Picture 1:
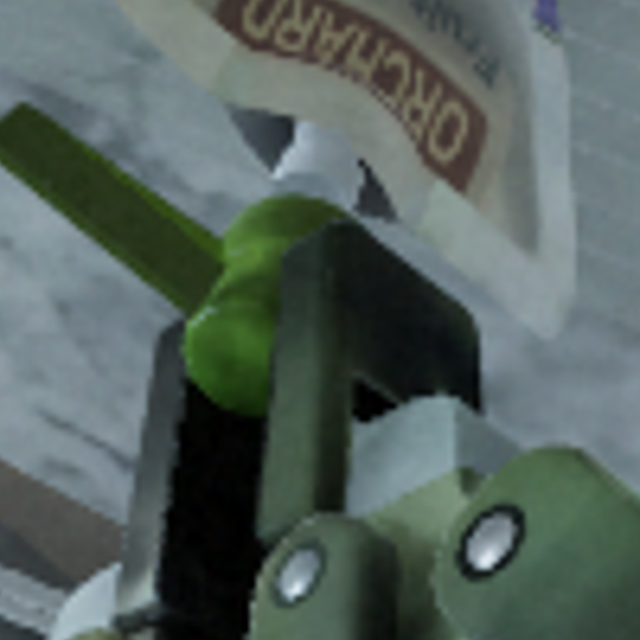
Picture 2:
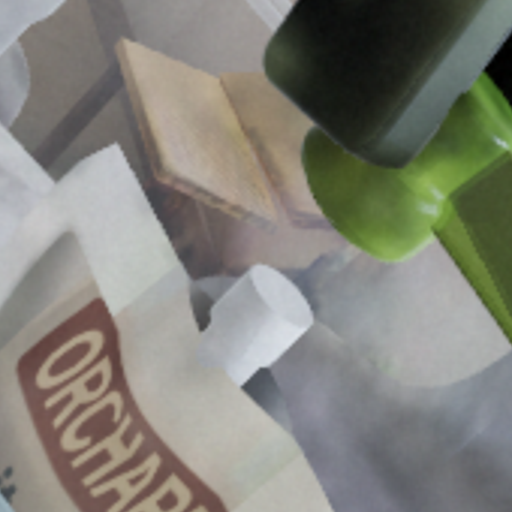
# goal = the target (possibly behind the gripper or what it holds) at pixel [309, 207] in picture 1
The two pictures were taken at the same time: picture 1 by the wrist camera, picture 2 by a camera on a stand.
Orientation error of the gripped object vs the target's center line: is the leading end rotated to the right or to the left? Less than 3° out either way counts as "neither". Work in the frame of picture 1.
right

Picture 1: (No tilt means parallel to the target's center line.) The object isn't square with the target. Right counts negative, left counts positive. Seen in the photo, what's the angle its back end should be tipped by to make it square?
-7.9°

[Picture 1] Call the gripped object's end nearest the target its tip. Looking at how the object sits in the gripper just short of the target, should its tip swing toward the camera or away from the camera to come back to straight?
Its tip should swing 4.3° toward the camera.

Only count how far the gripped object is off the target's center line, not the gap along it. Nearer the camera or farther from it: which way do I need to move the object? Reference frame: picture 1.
Farther from it.

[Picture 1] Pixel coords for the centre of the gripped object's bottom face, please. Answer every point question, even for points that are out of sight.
[310, 262]

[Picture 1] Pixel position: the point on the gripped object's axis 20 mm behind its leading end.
[248, 361]

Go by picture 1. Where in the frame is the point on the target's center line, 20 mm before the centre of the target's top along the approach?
[273, 313]

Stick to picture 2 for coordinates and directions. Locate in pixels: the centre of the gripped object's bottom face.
[344, 204]

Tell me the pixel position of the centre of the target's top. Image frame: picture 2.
[282, 295]

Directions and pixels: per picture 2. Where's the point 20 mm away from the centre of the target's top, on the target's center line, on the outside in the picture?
[400, 180]

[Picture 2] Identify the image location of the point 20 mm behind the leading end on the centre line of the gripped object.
[486, 98]

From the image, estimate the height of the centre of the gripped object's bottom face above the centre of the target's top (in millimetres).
14.3 mm

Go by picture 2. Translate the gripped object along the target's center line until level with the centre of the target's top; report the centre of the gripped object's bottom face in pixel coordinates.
[260, 288]

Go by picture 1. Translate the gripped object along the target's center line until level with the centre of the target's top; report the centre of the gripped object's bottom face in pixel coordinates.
[333, 189]
